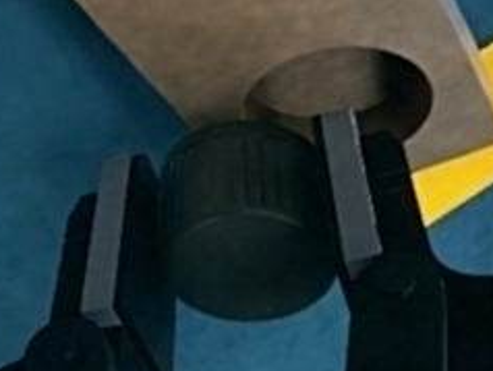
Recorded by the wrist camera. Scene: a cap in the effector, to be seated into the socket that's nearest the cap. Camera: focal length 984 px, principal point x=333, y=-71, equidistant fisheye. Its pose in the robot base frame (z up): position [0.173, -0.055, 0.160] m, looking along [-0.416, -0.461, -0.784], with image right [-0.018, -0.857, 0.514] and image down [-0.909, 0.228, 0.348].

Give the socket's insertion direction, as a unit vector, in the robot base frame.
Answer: [0.32, -0.37, -0.87]
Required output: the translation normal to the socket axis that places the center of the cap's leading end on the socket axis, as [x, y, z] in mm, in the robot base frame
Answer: [2.3, -16.0, 7.7]
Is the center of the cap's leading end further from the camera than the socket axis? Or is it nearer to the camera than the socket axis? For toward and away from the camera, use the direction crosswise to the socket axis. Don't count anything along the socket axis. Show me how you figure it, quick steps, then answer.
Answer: Leading end at x=245, y=184, socket at x=338, y=110
Gap along the axis ≈ 12.2 mm
Pushed straight in, it lands at x=240, y=127
Its miss has a component of 3.8 px further from the camera
Scale that way ≈ 3.25 px/mm
Offset = 3.8 / 3.25 = 1.2 mm
So: further
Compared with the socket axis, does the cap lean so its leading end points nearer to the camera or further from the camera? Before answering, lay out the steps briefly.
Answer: If it were straight, the cap would be seen about 58° from end-on
It's seen about 47° from end-on
Its rear end leans 58 - 47 = 11° nearer to the camera, so its leading end points further from the camera
So: further
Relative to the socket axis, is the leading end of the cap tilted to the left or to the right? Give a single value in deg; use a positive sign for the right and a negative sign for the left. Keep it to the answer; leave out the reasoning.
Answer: 1
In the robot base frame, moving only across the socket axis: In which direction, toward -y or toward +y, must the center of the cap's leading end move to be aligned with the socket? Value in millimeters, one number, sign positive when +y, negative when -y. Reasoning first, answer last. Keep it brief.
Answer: Move to the right ≈ 17.9 mm, along [0.07, -0.91, 0.41]
Move further from the camera ≈ -1.2 mm, along [-0.95, -0.19, -0.26]
y: 17.9 × -0.91 + -1.2 × -0.19 = -16.1 mm
So: -16.1
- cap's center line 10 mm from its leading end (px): x=247, y=227
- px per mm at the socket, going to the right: 5.6
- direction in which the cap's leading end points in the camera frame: [-0.10, -0.53, 0.84]
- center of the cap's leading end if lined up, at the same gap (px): x=348, y=167
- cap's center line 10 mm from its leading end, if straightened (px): x=250, y=234
